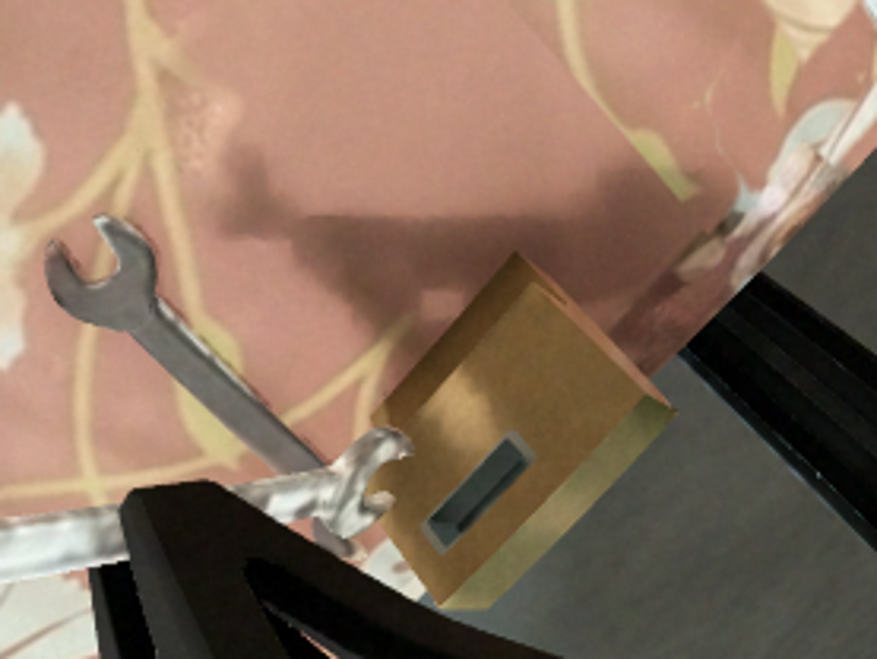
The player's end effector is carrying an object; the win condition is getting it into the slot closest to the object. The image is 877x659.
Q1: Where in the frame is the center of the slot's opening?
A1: (476, 493)
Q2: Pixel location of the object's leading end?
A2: (398, 474)
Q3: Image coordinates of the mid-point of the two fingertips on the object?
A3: (145, 514)
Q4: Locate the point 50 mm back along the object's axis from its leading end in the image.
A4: (188, 517)
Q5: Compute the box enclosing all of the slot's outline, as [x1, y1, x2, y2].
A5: [426, 436, 529, 548]
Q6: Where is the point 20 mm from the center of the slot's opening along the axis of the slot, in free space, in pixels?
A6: (420, 480)
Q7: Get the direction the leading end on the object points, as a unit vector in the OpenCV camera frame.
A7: [0.53, 0.10, 0.84]
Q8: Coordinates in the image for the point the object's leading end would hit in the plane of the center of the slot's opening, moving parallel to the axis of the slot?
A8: (474, 492)
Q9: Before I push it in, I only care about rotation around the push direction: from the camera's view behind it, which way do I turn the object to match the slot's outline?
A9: Clockwise
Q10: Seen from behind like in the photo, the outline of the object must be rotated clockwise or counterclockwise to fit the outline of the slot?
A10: clockwise
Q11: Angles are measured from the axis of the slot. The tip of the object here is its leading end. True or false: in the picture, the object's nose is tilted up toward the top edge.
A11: True
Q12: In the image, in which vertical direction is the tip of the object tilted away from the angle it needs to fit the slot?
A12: Up
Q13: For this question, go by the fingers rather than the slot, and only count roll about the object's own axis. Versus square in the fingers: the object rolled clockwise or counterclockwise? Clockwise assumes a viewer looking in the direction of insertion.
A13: Counterclockwise
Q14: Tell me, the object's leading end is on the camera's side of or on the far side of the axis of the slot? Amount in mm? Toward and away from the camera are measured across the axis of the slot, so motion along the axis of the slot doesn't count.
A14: Far side, 0.5 mm
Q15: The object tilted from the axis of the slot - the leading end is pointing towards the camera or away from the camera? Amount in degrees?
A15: Away, 6°
